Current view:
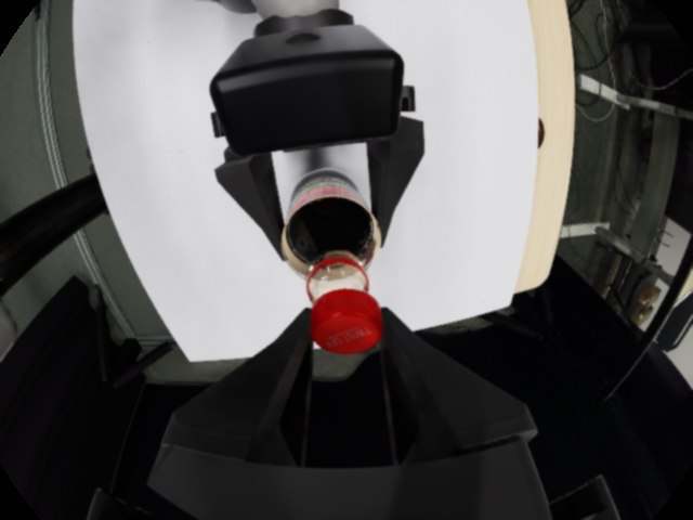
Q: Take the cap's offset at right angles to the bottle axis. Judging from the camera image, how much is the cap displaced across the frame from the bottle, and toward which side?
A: 2 mm toward the right

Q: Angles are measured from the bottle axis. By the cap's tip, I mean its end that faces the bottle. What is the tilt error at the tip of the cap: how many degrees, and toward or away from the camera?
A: 7° toward the camera

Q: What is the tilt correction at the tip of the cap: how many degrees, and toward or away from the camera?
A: 7° away from the camera

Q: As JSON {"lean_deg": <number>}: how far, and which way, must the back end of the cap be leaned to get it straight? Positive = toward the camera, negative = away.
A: {"lean_deg": 7}

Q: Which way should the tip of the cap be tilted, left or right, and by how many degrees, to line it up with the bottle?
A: Left, 6 degrees

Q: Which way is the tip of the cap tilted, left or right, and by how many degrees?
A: Right, 6 degrees

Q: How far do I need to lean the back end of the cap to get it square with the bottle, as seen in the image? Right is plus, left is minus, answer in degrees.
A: 6°
